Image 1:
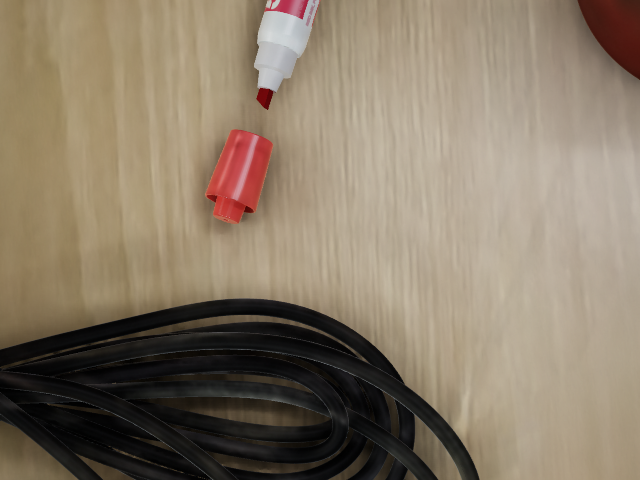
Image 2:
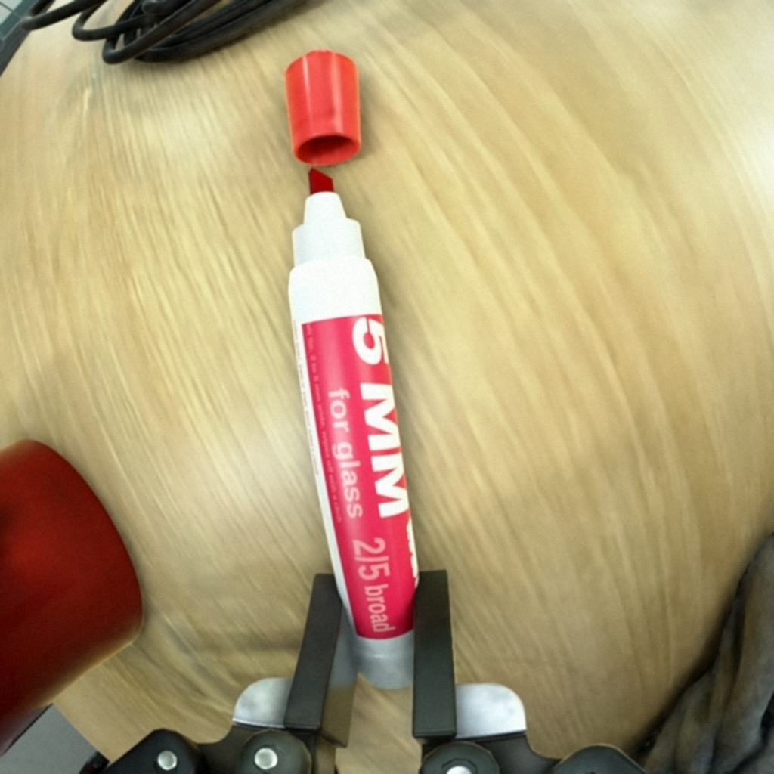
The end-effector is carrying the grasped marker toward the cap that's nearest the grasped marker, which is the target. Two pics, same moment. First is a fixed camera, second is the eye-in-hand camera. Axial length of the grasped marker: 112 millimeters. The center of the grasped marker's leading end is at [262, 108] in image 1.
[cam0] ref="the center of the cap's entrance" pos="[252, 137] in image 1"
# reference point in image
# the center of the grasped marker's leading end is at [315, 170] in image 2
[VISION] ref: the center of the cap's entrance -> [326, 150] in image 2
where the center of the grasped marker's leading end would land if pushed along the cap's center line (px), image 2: [313, 134]
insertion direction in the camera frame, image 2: [-0.11, -0.99, -0.10]
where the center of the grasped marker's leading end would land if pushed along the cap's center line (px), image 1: [254, 133]
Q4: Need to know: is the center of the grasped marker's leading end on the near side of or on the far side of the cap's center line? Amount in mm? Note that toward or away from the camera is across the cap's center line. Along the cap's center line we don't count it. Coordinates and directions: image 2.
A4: near side, 7.6 mm
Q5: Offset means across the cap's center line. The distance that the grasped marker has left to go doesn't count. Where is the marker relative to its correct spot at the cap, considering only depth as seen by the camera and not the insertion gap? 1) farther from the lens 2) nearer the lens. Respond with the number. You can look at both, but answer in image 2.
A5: 2
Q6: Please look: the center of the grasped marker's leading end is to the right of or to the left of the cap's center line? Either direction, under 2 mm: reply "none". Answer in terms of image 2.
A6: left
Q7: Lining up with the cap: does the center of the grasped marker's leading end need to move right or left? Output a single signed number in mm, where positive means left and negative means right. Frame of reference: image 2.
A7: -2.6
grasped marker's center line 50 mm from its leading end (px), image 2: [348, 424]
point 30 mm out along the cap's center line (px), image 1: [279, 53]
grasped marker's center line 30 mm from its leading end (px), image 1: [289, 23]
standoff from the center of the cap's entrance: 8.8 mm
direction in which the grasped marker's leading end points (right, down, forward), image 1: [-0.28, 0.95, -0.14]
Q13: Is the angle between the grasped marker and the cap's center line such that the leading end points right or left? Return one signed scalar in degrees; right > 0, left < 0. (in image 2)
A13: -1
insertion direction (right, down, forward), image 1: [-0.30, 0.94, -0.13]
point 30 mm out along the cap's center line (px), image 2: [338, 277]
